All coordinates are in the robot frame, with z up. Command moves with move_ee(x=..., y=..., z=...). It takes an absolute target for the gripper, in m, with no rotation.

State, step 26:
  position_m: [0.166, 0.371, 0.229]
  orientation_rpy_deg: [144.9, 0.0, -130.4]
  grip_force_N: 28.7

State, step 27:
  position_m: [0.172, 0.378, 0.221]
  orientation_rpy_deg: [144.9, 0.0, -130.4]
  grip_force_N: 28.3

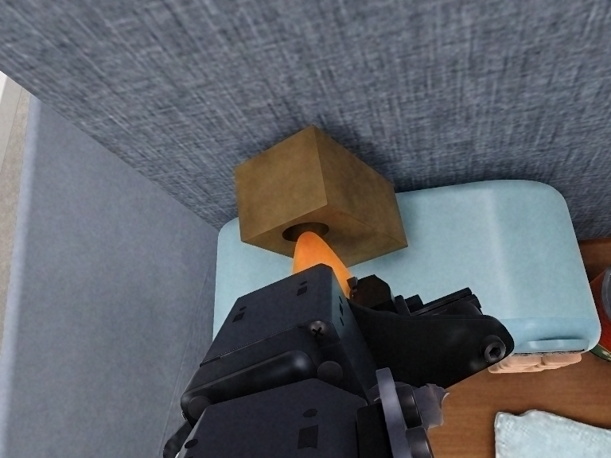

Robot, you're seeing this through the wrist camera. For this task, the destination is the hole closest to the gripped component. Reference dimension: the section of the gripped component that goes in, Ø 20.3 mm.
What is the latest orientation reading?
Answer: [144.9, 0.0, -130.4]
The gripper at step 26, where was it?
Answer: [0.166, 0.371, 0.229]
